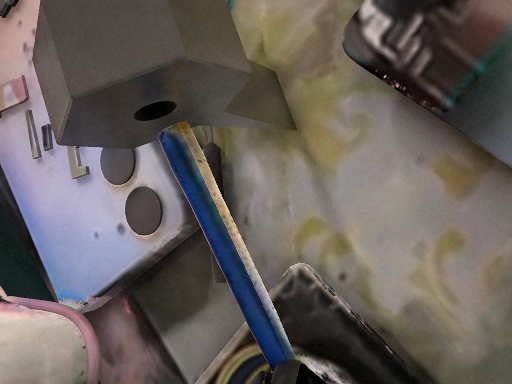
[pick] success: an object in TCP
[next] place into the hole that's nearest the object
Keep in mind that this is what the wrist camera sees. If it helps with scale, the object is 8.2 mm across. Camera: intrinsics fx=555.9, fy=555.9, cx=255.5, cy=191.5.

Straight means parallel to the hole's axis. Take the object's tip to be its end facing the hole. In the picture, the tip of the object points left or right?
left
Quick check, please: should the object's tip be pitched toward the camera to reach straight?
No
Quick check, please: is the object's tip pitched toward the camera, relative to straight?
Yes
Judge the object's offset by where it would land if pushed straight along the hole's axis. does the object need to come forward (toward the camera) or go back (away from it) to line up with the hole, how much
forward, 6.9 mm
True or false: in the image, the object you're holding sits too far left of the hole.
False
